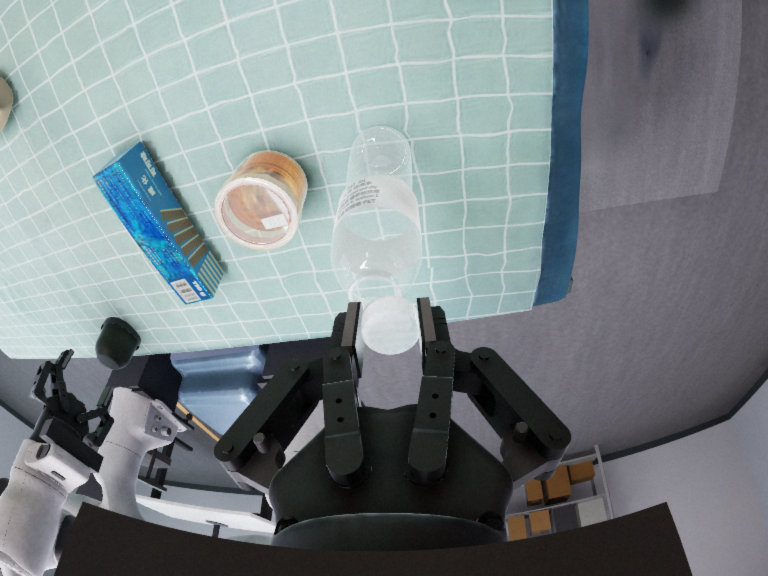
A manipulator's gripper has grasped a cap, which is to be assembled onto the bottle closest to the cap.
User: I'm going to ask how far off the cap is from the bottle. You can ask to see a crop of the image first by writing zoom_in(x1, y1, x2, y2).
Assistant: zoom_in(300, 250, 450, 400)
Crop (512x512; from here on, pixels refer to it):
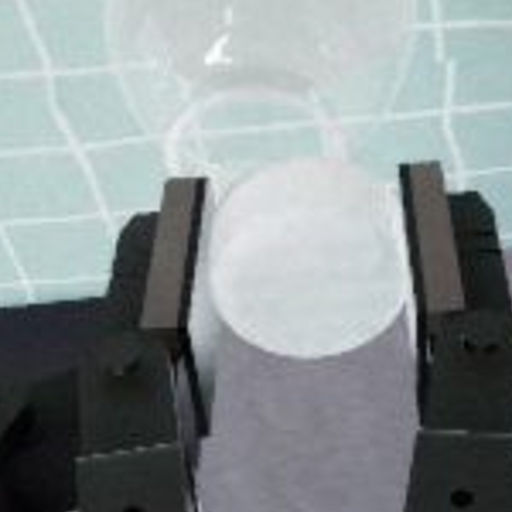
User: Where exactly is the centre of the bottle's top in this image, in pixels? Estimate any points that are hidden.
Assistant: (252, 215)
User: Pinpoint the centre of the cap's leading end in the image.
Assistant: (307, 231)
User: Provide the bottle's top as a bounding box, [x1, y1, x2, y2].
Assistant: [172, 159, 334, 267]
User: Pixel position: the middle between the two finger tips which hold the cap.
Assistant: (309, 240)
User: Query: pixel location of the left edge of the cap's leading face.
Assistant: (211, 229)
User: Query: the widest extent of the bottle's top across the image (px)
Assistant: 162 px
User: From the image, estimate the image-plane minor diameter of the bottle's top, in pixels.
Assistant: 106 px
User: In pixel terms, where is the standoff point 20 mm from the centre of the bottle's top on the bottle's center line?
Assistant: (248, 315)
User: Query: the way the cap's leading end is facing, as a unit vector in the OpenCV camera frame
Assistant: [0.00, -0.56, 0.83]
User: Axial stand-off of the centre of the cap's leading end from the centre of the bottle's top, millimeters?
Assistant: 4.8 mm
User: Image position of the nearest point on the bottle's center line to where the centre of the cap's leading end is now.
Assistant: (251, 238)
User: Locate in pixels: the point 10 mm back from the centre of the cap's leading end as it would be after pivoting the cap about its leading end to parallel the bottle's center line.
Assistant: (307, 281)
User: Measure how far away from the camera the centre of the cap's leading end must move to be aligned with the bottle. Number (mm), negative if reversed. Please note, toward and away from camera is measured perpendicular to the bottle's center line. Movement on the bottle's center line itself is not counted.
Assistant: 2.0
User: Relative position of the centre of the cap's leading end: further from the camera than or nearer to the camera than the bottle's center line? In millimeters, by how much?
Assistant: nearer, 2.0 mm
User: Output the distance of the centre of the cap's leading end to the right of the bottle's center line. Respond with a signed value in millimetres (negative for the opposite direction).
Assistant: 8.8
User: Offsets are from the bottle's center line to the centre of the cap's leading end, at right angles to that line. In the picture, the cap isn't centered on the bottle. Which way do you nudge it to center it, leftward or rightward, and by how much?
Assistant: Leftward, 8.8 mm
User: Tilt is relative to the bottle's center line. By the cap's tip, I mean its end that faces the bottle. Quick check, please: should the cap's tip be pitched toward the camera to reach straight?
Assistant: Yes
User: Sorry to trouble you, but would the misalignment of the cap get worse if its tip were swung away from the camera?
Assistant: Yes
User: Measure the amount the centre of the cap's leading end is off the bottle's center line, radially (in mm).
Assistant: 9.1 mm
